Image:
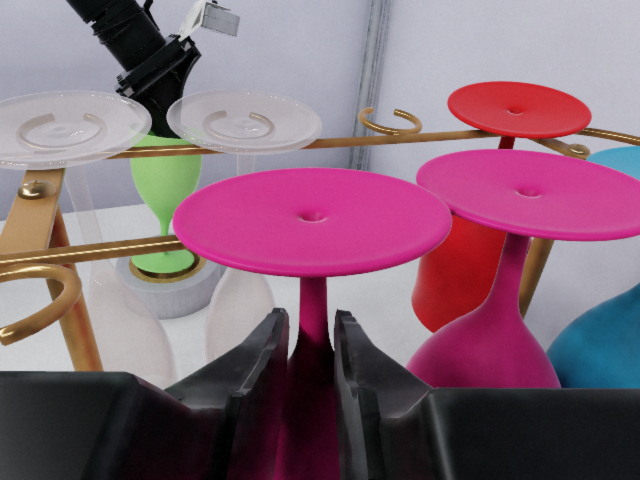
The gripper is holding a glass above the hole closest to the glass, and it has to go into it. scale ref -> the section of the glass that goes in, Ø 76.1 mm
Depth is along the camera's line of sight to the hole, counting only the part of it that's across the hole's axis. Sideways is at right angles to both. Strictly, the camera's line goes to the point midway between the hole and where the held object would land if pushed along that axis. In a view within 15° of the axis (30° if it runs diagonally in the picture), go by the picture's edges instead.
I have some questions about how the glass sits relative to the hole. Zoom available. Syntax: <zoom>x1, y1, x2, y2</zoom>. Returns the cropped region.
<zoom>70, 140, 300, 370</zoom>
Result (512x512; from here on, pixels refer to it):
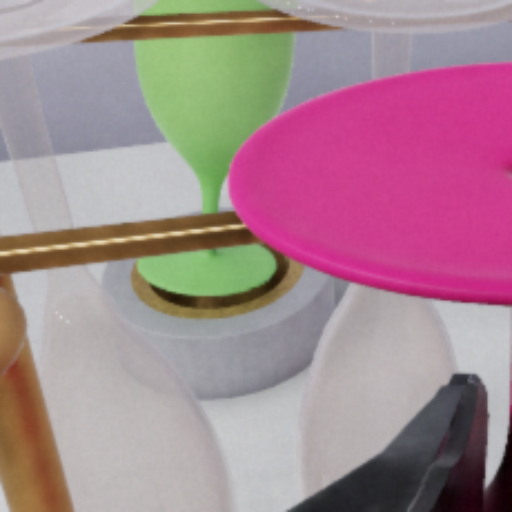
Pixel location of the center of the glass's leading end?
(208, 265)
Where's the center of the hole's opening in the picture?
(219, 266)
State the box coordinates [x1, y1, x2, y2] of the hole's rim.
[147, 227, 289, 309]
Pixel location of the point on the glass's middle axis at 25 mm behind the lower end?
(209, 226)
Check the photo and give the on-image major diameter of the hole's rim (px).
143
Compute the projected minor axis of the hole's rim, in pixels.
79
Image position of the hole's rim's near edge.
(226, 307)
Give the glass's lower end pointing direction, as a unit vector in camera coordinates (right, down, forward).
[-0.17, 0.90, 0.39]
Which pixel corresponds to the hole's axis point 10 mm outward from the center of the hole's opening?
(217, 252)
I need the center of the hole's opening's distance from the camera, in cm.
61.8 cm
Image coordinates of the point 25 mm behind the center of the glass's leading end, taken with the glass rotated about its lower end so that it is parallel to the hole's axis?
(202, 229)
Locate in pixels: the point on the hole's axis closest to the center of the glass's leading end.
(218, 253)
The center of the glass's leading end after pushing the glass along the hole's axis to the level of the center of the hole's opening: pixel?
(210, 277)
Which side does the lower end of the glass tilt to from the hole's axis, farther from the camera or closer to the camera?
Closer
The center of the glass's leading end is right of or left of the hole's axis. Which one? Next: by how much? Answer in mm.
6 mm left
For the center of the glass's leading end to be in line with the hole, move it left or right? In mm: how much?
6 mm right
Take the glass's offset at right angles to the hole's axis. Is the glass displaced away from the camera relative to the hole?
No
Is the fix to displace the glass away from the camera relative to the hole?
Yes
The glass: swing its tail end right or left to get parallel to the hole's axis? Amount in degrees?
9° left
